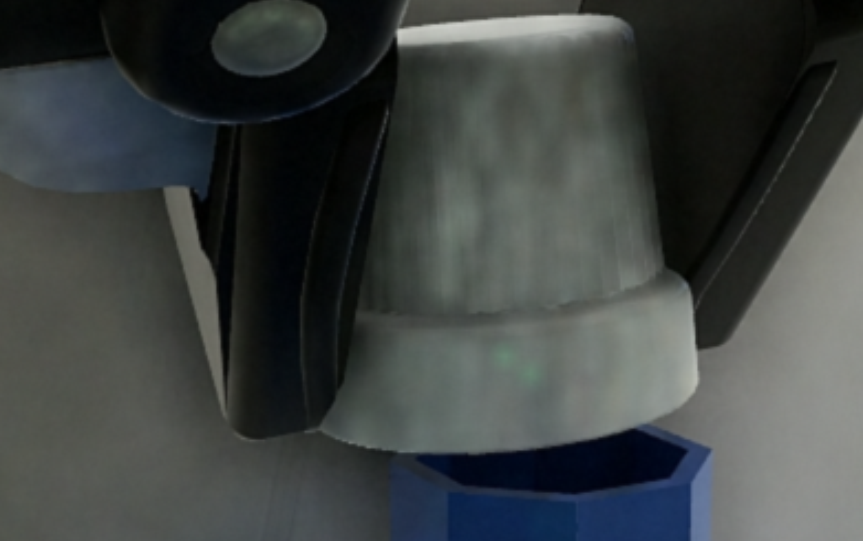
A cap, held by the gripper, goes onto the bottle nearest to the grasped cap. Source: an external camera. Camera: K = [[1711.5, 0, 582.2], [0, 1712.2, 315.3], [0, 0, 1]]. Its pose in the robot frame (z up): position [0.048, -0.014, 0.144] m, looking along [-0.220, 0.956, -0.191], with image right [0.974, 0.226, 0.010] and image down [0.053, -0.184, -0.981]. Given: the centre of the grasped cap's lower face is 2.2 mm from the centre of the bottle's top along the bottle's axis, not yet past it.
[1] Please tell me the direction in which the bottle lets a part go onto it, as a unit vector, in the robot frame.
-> [0.00, 0.00, -1.00]

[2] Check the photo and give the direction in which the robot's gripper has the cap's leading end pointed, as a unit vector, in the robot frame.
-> [0.08, 0.07, -0.99]

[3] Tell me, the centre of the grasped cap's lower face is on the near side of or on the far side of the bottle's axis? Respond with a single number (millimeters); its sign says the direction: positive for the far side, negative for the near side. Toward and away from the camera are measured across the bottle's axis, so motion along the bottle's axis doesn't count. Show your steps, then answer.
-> Leading end at (503, 398), bottle at (554, 454)
Gap along the axis ≈ 2.2 mm
Pushed straight on, it lands at (503, 431)
Its miss has a component of 23.3 px to the far side
Scale that way ≈ 4.17 px/mm
Offset = 23.3 / 4.17 = 5.6 mm
So: +5.6

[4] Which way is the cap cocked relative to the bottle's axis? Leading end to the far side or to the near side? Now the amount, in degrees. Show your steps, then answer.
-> If it were straight, the cap would be seen about 76° from end-on
It's seen about 74° from end-on
Its back end leans 76 - 74 = 2° to the near side, so its leading end points to the far side
So: far side, 2°

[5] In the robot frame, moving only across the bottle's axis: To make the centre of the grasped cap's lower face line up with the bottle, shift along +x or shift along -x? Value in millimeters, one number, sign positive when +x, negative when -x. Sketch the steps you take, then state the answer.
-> Move right ≈ 3.2 mm, along [0.97, 0.26, 0.00]
Move to the far side ≈ -5.6 mm, along [-0.26, 0.97, 0.00]
x: 3.2 × 0.97 + -5.6 × -0.26 = 4.6 mm
So: +4.6

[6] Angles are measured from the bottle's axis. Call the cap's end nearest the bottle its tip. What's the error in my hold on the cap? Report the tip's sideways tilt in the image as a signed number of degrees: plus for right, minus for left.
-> 6°

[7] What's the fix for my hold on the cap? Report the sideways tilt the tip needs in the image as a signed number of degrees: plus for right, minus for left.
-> -6°

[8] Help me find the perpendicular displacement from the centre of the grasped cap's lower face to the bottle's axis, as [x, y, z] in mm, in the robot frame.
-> [4.6, -4.6, 0.0]

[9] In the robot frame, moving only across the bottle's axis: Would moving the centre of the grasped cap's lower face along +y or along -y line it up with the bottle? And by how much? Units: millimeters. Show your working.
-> Move right ≈ 3.2 mm, along [0.97, 0.26, 0.00]
Move to the far side ≈ -5.6 mm, along [-0.26, 0.97, 0.00]
y: 3.2 × 0.26 + -5.6 × 0.97 = -4.6 mm
So: -y, 4.6 mm
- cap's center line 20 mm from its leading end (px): (472, 89)
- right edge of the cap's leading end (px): (698, 380)
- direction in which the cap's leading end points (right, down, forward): [0.09, 0.97, 0.24]
